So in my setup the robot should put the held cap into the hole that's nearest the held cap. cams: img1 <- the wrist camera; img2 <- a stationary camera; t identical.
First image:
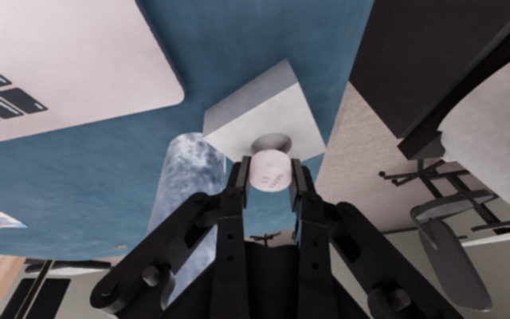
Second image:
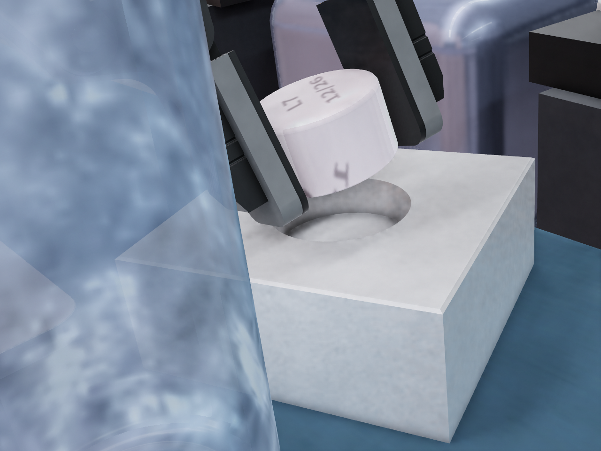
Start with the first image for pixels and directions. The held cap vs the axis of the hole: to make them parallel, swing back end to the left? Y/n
No
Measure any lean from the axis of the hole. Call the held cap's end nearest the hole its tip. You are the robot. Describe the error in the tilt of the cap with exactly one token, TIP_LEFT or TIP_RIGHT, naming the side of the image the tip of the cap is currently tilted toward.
TIP_RIGHT
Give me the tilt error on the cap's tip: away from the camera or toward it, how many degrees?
Away from the camera, 7°
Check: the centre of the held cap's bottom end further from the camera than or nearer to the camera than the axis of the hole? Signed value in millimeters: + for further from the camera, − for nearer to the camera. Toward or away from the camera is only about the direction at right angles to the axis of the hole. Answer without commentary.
3
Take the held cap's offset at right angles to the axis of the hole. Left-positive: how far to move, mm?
-3 mm
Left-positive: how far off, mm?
3 mm
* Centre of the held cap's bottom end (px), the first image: (270, 163)
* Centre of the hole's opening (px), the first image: (271, 147)
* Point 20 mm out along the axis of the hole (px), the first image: (275, 167)
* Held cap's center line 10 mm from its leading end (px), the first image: (270, 173)
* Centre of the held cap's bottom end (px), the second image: (332, 163)
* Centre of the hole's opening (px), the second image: (339, 207)
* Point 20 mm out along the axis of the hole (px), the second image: (331, 131)
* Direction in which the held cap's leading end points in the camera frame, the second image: [0.32, 0.83, 0.45]
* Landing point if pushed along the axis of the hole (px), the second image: (337, 214)
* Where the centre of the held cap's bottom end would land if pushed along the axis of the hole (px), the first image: (267, 150)
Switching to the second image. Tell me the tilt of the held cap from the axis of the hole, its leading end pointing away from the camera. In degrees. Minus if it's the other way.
1
